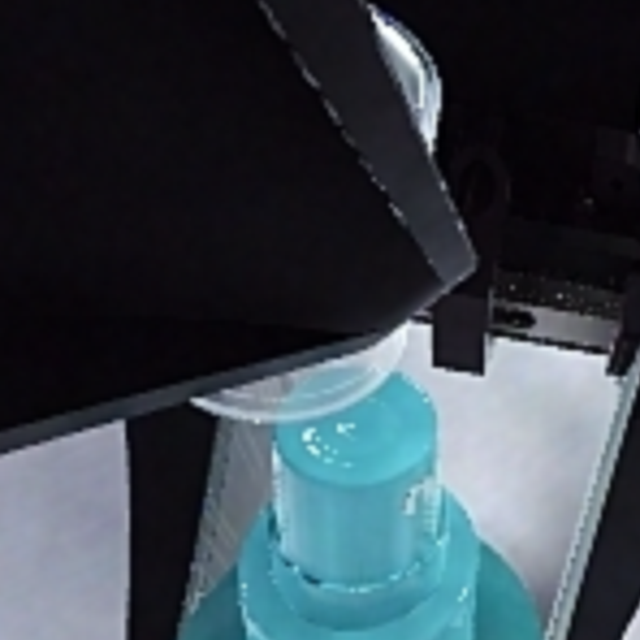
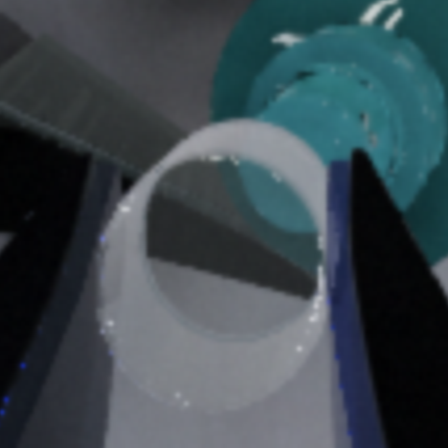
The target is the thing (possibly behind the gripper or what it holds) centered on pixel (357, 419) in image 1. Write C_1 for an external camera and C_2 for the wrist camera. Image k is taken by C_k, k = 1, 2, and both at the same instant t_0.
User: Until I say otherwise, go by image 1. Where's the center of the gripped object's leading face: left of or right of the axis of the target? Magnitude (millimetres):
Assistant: left, 5.5 mm
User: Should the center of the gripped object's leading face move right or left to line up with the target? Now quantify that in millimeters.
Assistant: right, 5.5 mm
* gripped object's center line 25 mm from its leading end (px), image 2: [212, 278]
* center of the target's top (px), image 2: [303, 164]
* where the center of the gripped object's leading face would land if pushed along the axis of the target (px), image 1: [290, 402]
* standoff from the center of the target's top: 10.4 mm
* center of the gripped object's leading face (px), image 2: [240, 228]
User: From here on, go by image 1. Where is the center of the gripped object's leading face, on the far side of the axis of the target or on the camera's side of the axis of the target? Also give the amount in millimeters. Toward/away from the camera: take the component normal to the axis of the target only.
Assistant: far side, 2.9 mm
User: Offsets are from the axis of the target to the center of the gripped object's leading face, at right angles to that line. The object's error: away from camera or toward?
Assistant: Away from the camera.
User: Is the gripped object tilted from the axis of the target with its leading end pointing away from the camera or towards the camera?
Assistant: away
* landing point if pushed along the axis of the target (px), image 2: [263, 207]
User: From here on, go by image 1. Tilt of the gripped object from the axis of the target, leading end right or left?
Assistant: left
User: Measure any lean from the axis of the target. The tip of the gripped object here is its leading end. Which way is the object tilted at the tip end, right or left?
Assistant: Left
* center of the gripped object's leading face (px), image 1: [279, 319]
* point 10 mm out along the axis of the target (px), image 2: [284, 180]
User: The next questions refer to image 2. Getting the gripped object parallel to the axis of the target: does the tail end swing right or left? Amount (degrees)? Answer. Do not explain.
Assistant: left, 9°
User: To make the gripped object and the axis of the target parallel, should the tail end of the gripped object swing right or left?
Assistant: left
